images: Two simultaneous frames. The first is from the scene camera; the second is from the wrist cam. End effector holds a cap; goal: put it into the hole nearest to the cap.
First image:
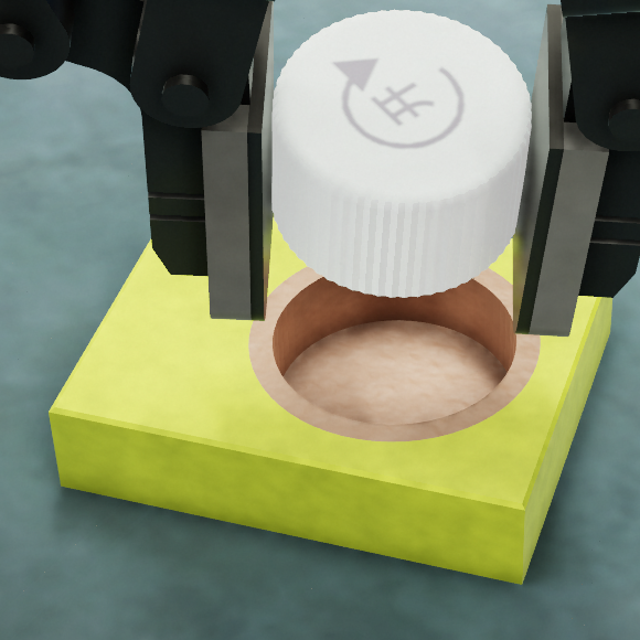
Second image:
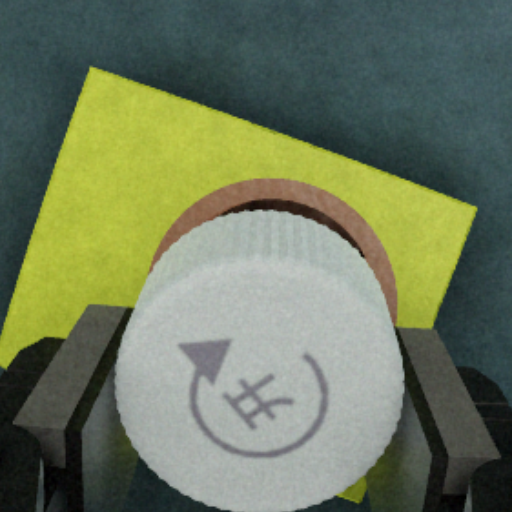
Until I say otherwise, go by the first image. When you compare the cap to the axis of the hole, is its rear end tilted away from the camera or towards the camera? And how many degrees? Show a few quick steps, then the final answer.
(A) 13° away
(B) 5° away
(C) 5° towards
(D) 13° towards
If it were straight, the cap would be seen about 52° from end-on
It's seen about 39° from end-on
Its rear end leans 52 - 39 = 13° towards the camera, so its leading end points away from the camera
Final answer: D
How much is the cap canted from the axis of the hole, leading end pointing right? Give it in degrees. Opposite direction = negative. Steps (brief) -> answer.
Leading end at (395, 197)
10 mm back along its center line: (399, 147)
If it were straight, that would be at (394, 134)
The difference has a component of 4.8 px right
At about 8.11 px/mm, that's 4.8 / 8.11 = 0.6 mm
Its rear end leans asin(0.6 / 10) = 3° that way, so its leading end points left
Final answer: -3
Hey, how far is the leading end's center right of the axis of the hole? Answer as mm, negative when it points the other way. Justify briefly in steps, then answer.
Leading end at (395, 197), hole at (394, 339)
Gap along the axis ≈ 24.1 mm
Pushed straight in, it lands at (398, 339)
Its miss has a component of 3.8 px right
Scale that way ≈ 7.46 px/mm
Offset = 3.8 / 7.46 = 0.5 mm
Final answer: 0.5
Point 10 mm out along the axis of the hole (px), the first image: (393, 282)
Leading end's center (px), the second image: (262, 331)
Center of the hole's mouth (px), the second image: (270, 306)
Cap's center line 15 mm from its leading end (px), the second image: (259, 384)
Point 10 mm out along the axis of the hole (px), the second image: (265, 315)
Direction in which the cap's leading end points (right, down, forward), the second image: [-0.02, -0.32, 0.95]
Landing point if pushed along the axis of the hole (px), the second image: (273, 306)
